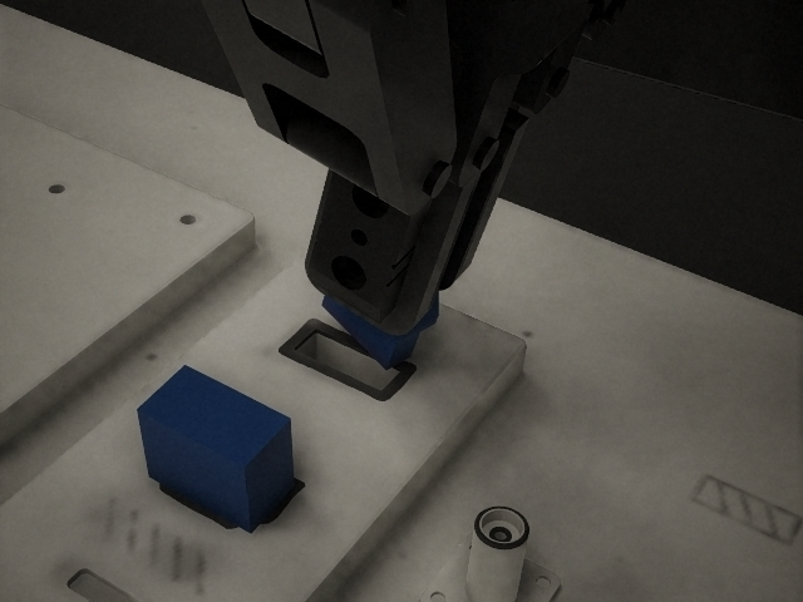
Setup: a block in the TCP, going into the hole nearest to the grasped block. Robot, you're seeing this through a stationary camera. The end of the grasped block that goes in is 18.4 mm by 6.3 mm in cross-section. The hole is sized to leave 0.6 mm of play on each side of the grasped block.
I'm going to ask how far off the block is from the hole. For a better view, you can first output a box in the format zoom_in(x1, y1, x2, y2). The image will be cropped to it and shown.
zoom_in(250, 250, 510, 510)
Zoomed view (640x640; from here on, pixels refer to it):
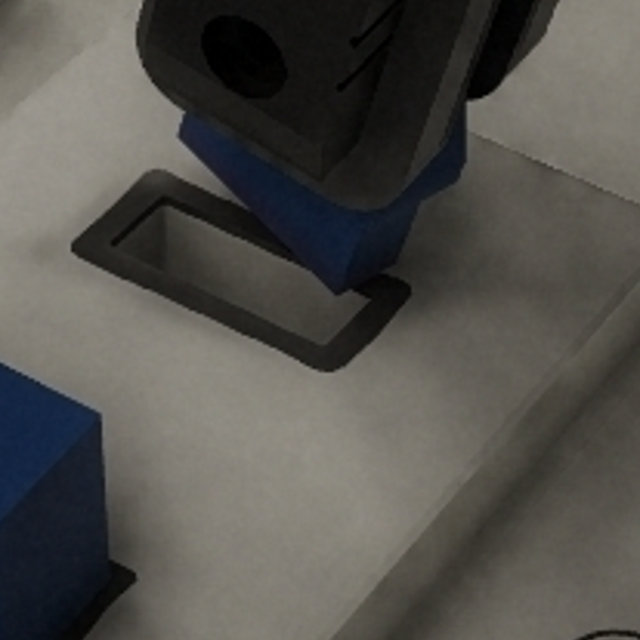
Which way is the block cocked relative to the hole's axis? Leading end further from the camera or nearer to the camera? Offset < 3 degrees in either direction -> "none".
further
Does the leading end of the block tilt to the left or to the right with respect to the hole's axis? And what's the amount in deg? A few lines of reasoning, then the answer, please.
Leading end at [285, 199]
10 mm back along its center line: [317, 109]
If it were straight, that would be at [291, 95]
The difference has a component of 27.1 px to the right
At about 13.72 px/mm, that's 27.1 / 13.72 = 2.0 mm
Its rear end leans asin(2.0 / 10) = 12° that way, so its leading end points to the left
Final answer: 12 degrees left
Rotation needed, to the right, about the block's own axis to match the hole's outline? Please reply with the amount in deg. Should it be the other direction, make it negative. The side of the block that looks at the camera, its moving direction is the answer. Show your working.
Across its leading end, its midline runs from [206, 121] to [367, 279]
Matched to the hole, that would run from [188, 133] to [384, 266]
So it's rolled about 13° to the left
Final answer: 13
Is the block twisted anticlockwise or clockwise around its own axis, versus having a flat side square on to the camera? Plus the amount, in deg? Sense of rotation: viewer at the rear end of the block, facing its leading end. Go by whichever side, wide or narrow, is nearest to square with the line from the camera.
33 degrees clockwise
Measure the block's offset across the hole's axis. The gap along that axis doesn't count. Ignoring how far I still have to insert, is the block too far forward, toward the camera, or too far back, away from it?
It's too far back.
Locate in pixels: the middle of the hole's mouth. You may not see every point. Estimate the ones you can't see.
[241, 268]
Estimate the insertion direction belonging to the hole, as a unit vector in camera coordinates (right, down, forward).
[-0.06, 0.77, 0.63]
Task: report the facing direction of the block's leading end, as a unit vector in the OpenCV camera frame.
[-0.25, 0.67, 0.70]
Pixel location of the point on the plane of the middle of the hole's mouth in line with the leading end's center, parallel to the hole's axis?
[283, 229]
